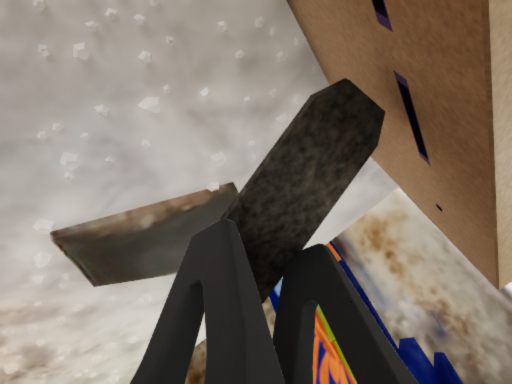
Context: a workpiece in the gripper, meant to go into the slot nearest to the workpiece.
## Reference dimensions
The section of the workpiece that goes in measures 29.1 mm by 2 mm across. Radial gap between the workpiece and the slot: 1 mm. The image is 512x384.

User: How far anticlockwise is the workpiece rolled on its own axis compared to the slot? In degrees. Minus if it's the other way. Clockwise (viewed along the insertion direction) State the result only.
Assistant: 9
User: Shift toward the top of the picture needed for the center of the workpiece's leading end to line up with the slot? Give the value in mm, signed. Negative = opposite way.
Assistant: -13.1
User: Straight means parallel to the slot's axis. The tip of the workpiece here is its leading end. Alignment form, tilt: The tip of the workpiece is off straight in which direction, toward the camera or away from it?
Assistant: The tip is off straight by 6° toward the camera.
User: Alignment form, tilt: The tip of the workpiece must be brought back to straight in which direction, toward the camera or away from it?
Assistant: The tip must be brought back 6° away from the camera.
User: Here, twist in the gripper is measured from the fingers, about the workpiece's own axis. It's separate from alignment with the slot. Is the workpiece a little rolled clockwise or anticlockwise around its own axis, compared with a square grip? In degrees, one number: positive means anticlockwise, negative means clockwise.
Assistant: 1
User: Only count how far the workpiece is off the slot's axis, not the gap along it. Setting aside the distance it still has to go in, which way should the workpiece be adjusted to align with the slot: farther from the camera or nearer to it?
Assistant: Farther
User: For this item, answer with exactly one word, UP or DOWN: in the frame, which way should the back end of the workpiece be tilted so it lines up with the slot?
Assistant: UP
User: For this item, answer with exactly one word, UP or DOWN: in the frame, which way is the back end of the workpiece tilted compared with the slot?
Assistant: DOWN
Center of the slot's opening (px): (414, 124)
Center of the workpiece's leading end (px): (366, 95)
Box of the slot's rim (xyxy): [397, 80, 428, 159]
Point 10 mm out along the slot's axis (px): (381, 148)
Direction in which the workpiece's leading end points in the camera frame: [0.56, -0.80, -0.22]
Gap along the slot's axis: 5.8 mm
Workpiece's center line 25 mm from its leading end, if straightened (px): (286, 156)
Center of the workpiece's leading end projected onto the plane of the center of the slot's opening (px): (385, 80)
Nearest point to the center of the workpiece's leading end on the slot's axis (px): (395, 137)
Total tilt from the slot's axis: 18 degrees
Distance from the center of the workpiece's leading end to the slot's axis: 13.5 mm
